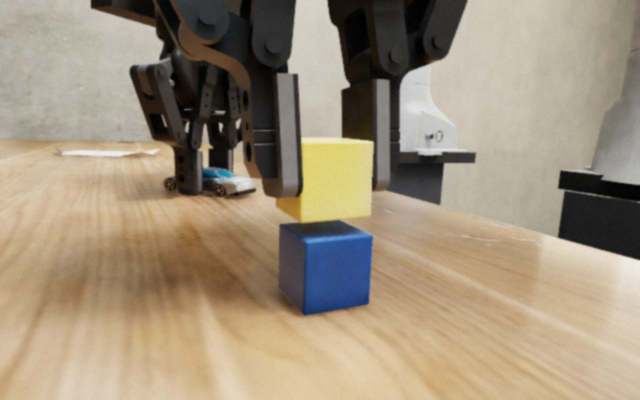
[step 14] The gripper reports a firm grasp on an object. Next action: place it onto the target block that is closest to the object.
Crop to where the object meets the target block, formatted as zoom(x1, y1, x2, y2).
zoom(240, 110, 400, 270)
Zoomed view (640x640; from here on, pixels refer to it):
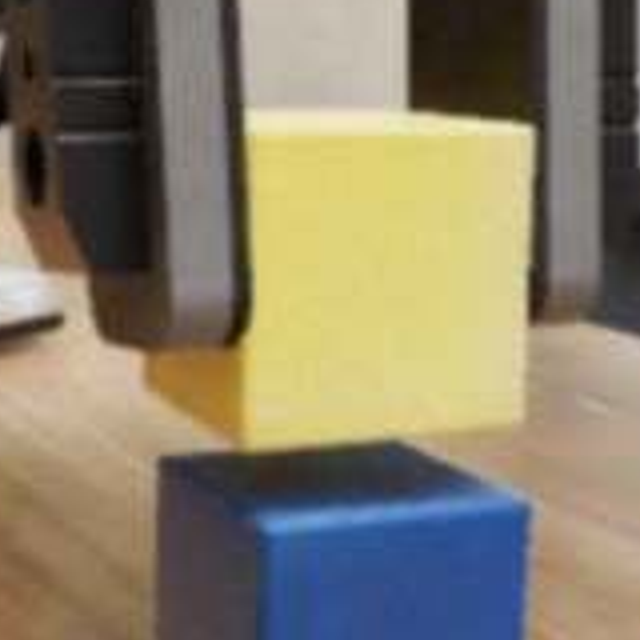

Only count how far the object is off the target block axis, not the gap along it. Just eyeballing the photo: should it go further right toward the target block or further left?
It should go further right.

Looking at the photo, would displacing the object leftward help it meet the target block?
No

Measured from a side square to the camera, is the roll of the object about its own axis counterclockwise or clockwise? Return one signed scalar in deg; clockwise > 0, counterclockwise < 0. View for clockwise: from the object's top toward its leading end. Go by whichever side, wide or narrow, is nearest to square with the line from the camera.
-24.3

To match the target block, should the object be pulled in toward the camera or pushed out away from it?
Pulled in
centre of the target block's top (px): [338, 476]
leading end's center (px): [324, 409]
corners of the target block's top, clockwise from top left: [153, 453], [398, 436], [538, 501], [263, 526]
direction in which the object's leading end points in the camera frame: [-0.02, 0.98, 0.20]
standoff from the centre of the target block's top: 5.6 mm
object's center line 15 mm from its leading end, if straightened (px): [331, 241]
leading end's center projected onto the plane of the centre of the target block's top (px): [322, 470]
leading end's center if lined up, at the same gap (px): [341, 414]
